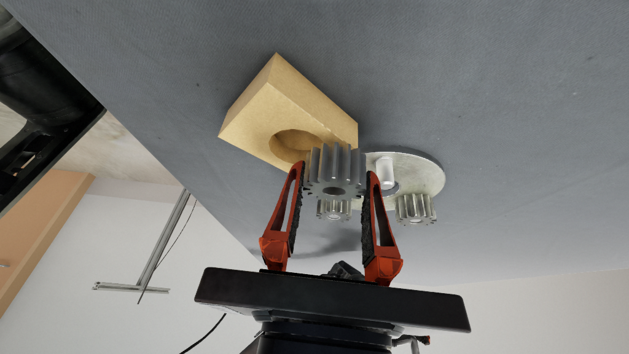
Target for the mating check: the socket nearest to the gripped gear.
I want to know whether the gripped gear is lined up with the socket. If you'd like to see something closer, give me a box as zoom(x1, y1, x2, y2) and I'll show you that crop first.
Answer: zoom(260, 60, 470, 270)
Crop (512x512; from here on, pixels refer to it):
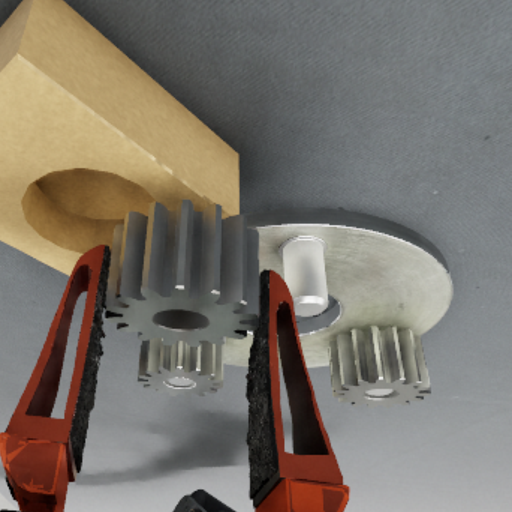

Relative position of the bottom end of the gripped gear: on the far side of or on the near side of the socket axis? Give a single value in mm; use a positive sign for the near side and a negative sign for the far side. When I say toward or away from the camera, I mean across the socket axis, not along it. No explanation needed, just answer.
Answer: 3.0

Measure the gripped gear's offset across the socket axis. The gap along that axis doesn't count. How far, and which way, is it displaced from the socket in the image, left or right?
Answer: 28.3 mm right

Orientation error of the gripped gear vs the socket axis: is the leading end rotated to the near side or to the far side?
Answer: near side

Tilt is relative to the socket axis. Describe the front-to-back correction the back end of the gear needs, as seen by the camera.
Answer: Leaning toward the camera
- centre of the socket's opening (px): [92, 217]
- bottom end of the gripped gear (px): [185, 240]
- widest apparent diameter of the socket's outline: 143 px
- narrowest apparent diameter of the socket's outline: 85 px
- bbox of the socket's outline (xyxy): [21, 169, 163, 255]
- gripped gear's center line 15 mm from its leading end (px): [182, 286]
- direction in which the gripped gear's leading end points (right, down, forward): [0.09, -0.90, 0.43]
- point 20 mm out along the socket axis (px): [83, 273]

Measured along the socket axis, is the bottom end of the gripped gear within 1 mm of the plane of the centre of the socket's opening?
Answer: no
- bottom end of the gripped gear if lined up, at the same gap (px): [89, 236]
